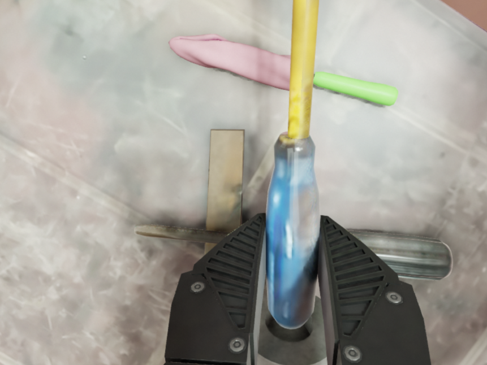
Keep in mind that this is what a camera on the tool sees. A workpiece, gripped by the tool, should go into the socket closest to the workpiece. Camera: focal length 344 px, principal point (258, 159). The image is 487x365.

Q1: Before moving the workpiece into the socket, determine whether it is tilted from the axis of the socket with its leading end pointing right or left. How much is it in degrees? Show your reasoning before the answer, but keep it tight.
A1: Leading end at (290, 318)
50 mm back along its center line: (293, 234)
If it were straight, that would be at (300, 235)
The difference has a component of 7.6 px left
At about 2.23 px/mm, that's 7.6 / 2.23 = 3.4 mm
Its rear end leans asin(3.4 / 50) = 4° that way, so its leading end points right
Final answer: 4° right
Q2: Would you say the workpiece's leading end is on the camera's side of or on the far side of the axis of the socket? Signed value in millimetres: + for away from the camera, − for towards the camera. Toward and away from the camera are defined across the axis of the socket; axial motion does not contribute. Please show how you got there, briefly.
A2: Leading end at (290, 318), socket at (289, 320)
Gap along the axis ≈ 5.1 mm
Pushed straight in, it lands at (289, 325)
Its miss has a component of 4.9 px towards the camera
Scale that way ≈ 1.55 px/mm
Offset = 4.9 / 1.55 = 3.2 mm
Final answer: -3.2
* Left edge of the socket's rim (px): (265, 316)
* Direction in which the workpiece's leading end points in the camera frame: [0.01, 0.93, 0.36]
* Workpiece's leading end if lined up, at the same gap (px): (290, 313)
